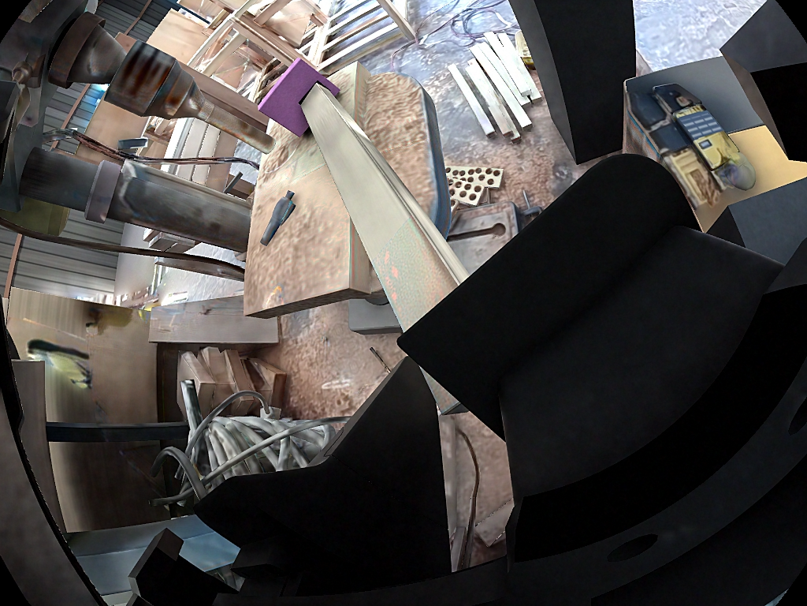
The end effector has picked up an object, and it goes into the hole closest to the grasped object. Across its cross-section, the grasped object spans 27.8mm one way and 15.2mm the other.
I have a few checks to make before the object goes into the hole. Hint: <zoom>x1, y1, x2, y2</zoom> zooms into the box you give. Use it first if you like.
<zoom>250, 60, 350, 160</zoom>
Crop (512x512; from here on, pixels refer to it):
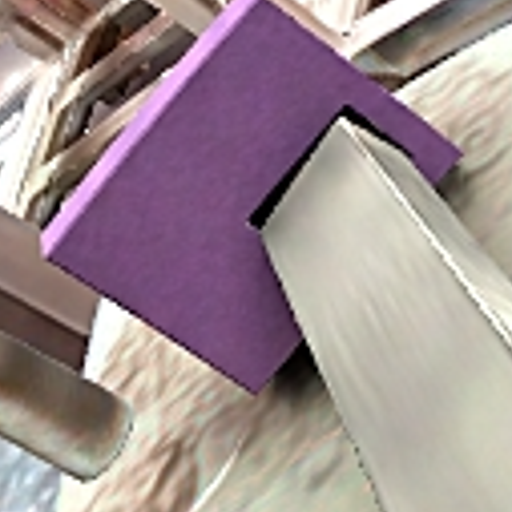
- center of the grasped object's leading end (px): (330, 192)
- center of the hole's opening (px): (329, 188)
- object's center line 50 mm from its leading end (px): (374, 263)
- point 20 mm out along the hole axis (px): (347, 206)
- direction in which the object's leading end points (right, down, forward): [-0.37, -0.74, 0.56]
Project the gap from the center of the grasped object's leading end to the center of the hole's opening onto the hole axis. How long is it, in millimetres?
Hard to tell from nearly end-on: roughly 0 to 15 mm. A look from the side would help.
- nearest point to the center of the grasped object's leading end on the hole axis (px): (331, 191)
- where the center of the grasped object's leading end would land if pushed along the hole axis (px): (327, 189)
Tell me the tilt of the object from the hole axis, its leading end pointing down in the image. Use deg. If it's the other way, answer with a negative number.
-4.3
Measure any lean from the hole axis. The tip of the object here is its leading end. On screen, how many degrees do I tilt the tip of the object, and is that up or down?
4.3°, down
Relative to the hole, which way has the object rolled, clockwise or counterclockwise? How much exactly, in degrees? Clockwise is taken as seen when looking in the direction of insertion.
counterclockwise, 7.2 deg
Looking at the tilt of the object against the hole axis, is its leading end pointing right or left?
right
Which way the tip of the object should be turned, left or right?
It should be turned to the left.
